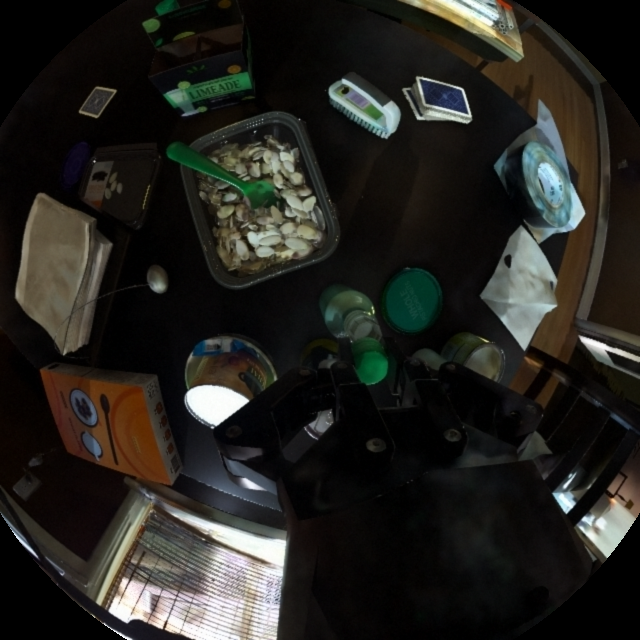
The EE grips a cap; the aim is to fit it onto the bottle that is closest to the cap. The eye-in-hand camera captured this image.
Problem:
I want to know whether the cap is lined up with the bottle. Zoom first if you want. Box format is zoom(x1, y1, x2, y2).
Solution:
zoom(280, 300, 380, 400)
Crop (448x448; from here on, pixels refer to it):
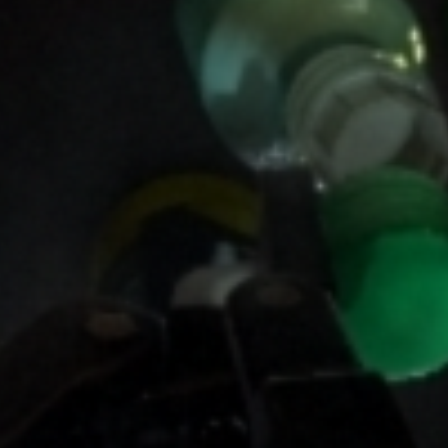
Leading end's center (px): (383, 241)
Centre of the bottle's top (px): (394, 158)
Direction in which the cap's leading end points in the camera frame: [0.02, -0.32, 0.95]
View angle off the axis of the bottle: 21°
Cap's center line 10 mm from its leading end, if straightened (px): (399, 265)
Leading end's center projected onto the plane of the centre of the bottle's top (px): (376, 231)

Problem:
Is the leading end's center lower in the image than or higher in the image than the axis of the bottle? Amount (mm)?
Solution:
11.6 mm lower

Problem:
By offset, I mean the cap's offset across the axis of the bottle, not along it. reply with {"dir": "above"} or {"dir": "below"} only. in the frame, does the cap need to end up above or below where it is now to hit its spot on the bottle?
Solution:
{"dir": "above"}

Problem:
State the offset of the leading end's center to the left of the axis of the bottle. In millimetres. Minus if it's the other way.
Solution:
+2.3

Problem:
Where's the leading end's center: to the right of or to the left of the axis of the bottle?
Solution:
Left

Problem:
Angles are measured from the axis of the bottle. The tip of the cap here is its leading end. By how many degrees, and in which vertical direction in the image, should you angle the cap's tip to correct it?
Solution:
7° down
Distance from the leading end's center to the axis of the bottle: 11.8 mm
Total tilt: 8°
